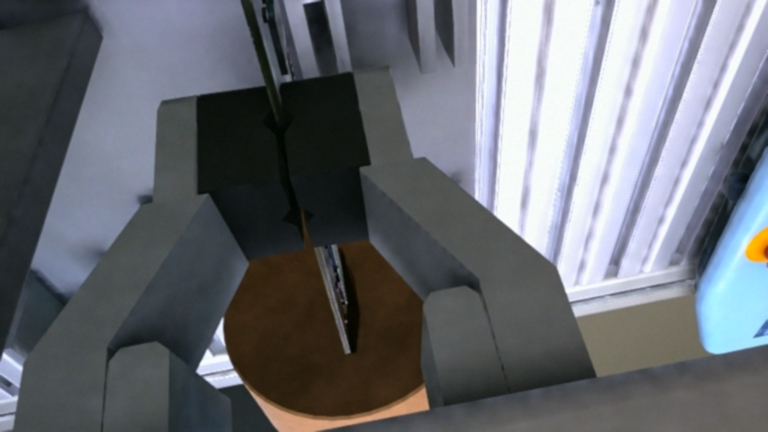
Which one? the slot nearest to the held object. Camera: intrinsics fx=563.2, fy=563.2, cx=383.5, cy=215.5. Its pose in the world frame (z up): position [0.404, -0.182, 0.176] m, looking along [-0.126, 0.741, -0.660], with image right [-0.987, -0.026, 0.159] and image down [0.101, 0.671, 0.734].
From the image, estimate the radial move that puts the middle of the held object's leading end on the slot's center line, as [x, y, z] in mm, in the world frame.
[-0.4, -0.1, -4.3]

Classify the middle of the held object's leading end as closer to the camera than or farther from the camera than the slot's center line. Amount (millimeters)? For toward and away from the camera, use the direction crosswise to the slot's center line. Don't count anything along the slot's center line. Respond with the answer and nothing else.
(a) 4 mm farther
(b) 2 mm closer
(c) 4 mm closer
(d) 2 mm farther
c

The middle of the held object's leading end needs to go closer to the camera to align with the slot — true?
no

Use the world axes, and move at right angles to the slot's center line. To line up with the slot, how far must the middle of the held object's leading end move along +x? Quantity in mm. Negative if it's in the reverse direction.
0

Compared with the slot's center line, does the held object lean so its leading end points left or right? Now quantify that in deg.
1° left

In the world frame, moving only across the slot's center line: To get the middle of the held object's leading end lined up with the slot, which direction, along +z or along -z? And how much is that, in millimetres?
4 mm -z

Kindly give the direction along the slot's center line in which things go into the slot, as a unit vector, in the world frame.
[-0.14, 0.99, 0.00]

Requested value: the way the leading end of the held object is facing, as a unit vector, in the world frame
[-0.11, 0.99, -0.08]

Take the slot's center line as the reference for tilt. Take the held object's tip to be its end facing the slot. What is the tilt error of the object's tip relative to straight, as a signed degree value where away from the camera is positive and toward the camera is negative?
+5°

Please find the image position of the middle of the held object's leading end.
[340, 297]

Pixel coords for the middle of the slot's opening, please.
[344, 296]

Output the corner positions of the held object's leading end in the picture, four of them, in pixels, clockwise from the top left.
[331, 249], [335, 248], [350, 352], [345, 353]

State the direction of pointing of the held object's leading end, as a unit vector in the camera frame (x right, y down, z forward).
[0.07, 0.60, 0.80]

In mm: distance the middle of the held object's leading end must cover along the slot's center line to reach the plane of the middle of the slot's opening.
6 mm

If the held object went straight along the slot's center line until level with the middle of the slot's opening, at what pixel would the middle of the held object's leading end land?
[344, 311]

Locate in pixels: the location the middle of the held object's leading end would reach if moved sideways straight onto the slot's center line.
[340, 283]
